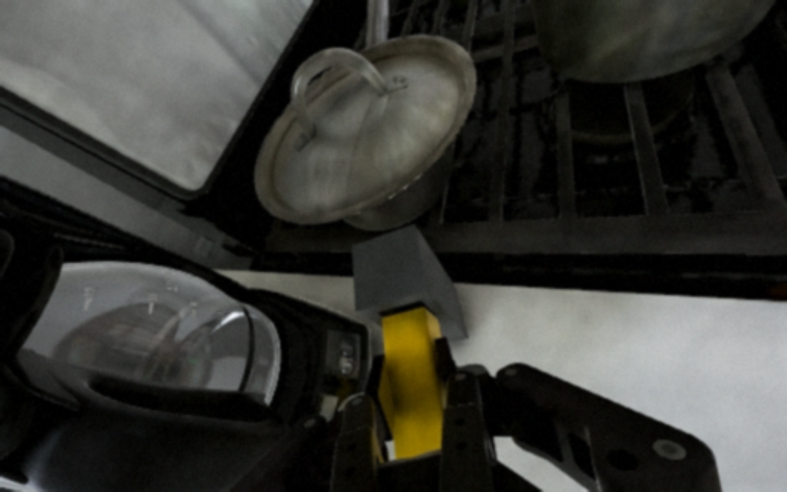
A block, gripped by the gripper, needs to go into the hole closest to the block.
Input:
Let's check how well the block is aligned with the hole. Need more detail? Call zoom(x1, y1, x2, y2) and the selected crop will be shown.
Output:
zoom(290, 262, 520, 492)
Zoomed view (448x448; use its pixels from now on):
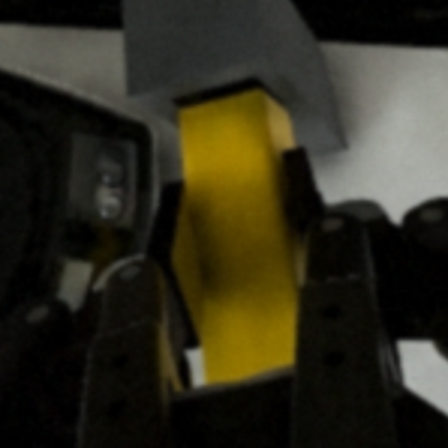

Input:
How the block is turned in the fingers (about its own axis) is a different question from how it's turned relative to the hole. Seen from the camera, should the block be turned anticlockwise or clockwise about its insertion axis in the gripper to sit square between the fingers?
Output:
Clockwise

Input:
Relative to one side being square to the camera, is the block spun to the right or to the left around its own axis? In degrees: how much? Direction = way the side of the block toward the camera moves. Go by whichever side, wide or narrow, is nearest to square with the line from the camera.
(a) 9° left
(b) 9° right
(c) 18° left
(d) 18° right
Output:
c

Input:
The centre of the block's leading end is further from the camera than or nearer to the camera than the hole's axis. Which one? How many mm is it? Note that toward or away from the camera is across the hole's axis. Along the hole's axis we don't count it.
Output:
Can't tell exactly from this view: somewhere between 4 mm nearer and 7 mm further. A closer look or another angle would help.

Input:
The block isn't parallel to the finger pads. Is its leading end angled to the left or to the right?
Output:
Right

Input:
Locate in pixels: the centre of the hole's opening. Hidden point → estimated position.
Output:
(228, 102)

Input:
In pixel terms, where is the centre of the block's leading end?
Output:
(234, 110)

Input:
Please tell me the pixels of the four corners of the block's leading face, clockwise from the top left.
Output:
(176, 109), (261, 86), (288, 112), (212, 132)

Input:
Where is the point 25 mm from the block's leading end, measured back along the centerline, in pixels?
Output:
(247, 195)

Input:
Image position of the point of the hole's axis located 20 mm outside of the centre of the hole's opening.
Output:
(238, 167)

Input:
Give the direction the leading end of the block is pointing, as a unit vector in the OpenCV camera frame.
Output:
[-0.12, -0.83, 0.55]

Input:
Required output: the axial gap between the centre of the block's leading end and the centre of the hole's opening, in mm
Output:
2

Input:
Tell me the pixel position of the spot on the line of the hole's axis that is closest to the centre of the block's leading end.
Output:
(229, 109)
